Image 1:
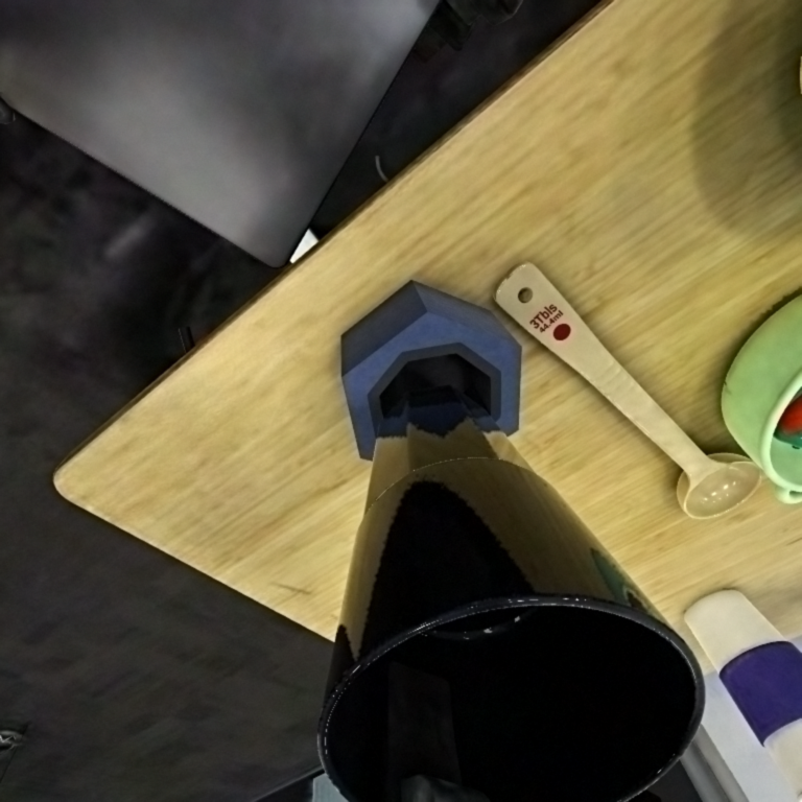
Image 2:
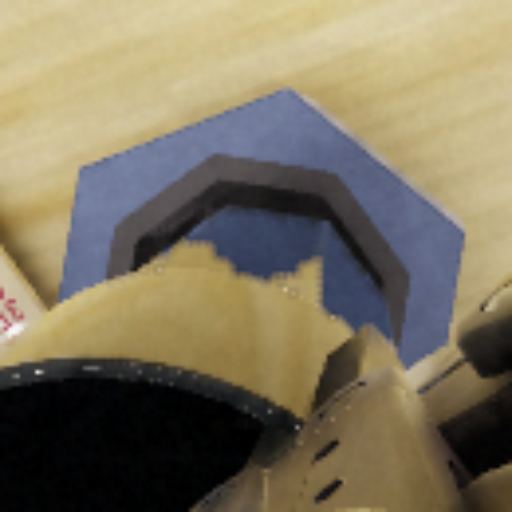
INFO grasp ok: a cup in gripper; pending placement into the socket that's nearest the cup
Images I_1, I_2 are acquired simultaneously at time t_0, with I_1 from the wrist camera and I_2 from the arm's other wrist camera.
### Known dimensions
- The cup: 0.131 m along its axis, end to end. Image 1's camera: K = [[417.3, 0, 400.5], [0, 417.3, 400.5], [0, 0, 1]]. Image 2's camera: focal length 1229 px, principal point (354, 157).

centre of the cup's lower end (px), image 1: (433, 435)
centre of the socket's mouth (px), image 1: (436, 406)
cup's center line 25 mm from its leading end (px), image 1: (440, 462)
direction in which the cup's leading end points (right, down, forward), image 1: [-0.05, -0.39, 0.92]
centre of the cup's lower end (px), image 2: (261, 326)
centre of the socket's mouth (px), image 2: (251, 312)
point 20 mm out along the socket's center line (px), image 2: (235, 323)
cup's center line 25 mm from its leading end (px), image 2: (245, 366)
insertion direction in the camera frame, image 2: [0.08, 0.01, 1.00]
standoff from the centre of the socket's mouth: 23.0 mm
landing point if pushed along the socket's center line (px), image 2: (277, 313)
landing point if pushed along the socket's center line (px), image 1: (425, 409)

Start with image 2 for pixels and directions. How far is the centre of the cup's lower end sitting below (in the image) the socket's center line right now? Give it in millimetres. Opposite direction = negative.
+0.2

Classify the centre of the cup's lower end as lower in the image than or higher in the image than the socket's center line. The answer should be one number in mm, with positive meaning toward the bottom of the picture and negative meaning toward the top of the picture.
+0.2

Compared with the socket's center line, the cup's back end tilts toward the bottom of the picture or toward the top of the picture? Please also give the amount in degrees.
10° down

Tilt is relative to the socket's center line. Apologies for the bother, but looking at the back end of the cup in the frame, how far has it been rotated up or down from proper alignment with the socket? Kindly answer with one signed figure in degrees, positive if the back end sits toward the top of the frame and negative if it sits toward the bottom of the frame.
-10°

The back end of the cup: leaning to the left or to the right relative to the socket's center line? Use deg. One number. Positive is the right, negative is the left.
+2

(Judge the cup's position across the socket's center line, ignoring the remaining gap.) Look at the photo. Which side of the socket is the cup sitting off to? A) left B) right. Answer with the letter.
B

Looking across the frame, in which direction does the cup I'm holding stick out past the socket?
To the right.
